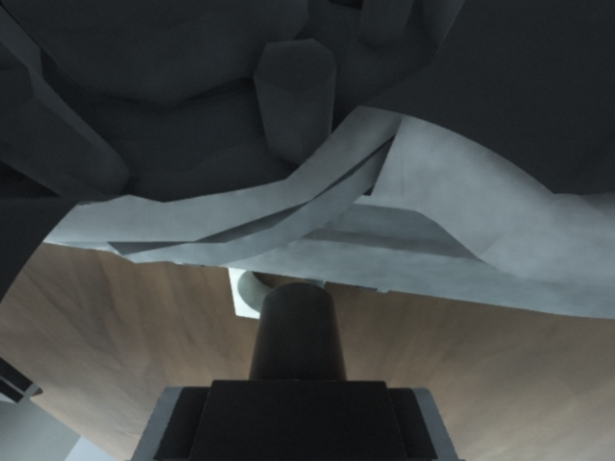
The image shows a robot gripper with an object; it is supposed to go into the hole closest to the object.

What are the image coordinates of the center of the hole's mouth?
(276, 294)
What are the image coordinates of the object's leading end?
(298, 310)
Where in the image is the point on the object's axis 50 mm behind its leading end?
(297, 431)
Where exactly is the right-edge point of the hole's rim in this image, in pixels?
(314, 303)
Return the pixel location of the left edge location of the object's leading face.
(261, 304)
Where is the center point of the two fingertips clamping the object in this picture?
(298, 393)
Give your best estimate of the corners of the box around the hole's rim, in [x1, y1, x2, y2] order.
[237, 265, 315, 318]
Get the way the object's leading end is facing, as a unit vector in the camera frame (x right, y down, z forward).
[-0.02, -0.49, 0.87]
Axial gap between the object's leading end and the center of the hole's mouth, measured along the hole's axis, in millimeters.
8.9 mm
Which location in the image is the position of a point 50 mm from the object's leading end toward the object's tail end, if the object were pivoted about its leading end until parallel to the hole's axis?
(274, 437)
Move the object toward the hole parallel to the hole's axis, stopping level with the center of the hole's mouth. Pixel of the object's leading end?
(301, 295)
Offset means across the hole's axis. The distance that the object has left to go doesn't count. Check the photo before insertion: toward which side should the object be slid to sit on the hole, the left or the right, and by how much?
The left, 12.8 mm
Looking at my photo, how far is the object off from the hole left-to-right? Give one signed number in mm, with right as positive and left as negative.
+12.8 mm
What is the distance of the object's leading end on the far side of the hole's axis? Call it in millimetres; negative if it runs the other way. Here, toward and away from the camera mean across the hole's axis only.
-4.0
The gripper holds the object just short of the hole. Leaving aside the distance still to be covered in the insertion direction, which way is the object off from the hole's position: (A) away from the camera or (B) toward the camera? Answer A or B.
B
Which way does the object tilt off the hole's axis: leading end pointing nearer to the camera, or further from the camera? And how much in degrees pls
further, 8.6 degrees
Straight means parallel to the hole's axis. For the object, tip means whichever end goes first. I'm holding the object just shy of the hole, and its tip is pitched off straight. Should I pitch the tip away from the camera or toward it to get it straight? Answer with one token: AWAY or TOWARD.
TOWARD
